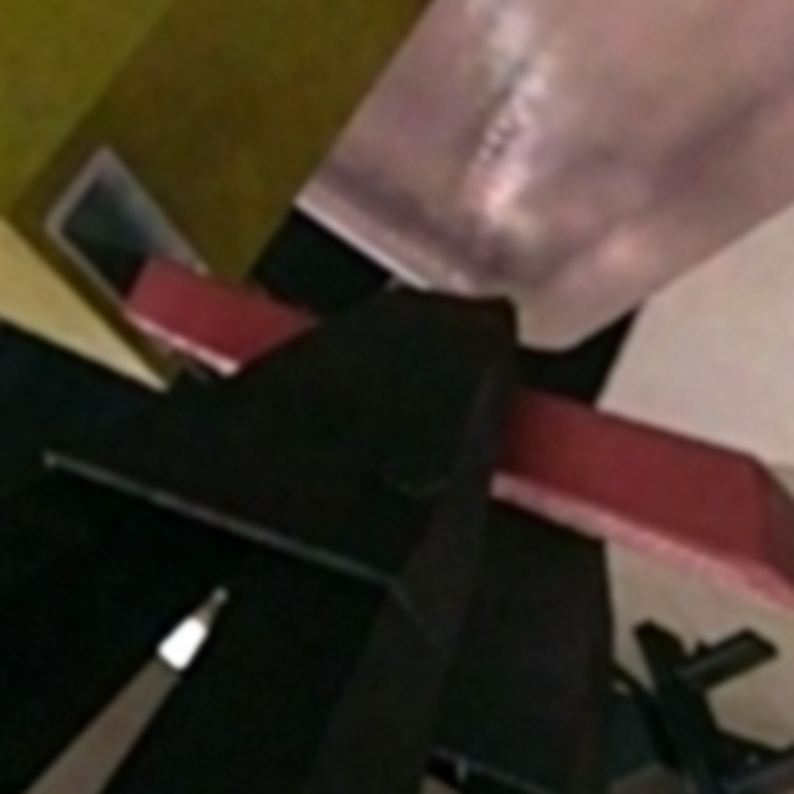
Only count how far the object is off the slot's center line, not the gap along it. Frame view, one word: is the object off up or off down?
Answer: down

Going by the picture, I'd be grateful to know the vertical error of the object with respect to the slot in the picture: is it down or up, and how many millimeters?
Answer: Down, 5.2 mm

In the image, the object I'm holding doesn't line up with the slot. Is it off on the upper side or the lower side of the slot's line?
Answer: lower

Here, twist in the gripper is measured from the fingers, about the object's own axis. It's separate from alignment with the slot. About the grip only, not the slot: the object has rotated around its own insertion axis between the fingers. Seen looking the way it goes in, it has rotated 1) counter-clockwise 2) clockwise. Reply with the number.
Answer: 1

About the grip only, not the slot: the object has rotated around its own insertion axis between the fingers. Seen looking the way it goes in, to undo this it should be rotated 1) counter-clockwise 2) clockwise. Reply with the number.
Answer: 2

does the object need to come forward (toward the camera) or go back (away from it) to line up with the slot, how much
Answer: forward, 5.1 mm

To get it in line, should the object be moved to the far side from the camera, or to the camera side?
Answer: To the camera side, 5.1 mm.

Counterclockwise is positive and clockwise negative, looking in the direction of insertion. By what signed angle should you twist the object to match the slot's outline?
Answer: -13°

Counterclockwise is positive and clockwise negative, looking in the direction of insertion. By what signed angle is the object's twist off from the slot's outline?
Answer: +13°

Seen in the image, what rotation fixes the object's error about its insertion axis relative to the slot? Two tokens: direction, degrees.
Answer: clockwise 13
